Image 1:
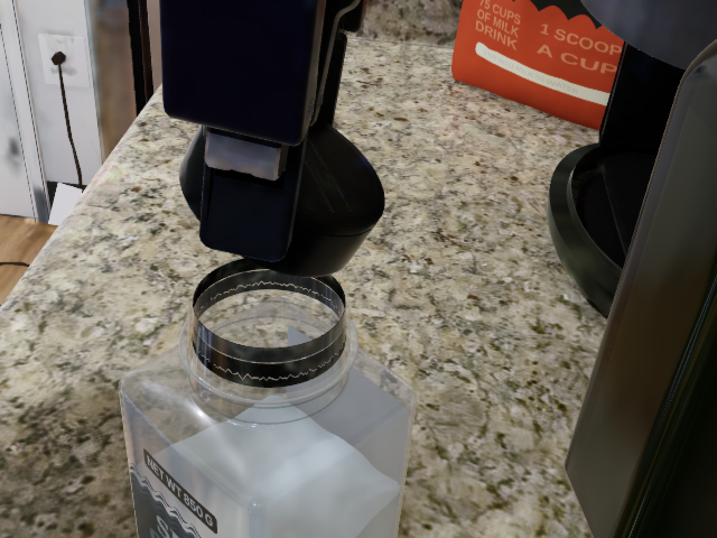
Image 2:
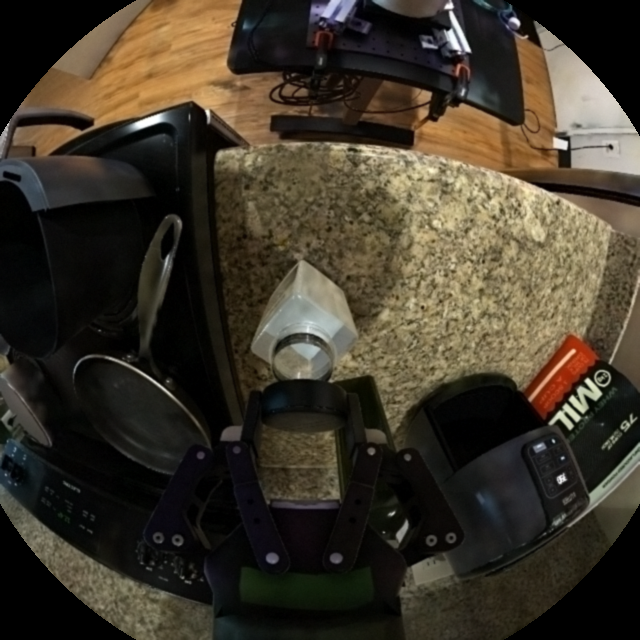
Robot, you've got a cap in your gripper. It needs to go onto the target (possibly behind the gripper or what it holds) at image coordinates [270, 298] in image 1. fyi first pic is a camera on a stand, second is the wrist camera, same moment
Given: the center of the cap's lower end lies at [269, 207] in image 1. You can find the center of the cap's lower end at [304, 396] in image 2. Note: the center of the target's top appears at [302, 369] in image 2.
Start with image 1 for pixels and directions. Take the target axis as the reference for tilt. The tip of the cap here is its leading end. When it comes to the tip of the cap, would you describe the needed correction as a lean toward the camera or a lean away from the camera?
Toward

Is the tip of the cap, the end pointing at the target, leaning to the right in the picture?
No

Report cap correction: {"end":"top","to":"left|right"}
{"end":"top","to":"left"}

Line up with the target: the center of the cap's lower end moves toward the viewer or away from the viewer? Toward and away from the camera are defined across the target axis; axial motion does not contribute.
toward
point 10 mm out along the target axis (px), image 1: [270, 271]
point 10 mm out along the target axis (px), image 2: [302, 377]
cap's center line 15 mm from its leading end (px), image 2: [304, 417]
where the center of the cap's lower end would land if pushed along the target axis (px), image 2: [305, 368]
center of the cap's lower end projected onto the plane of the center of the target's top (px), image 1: [268, 293]
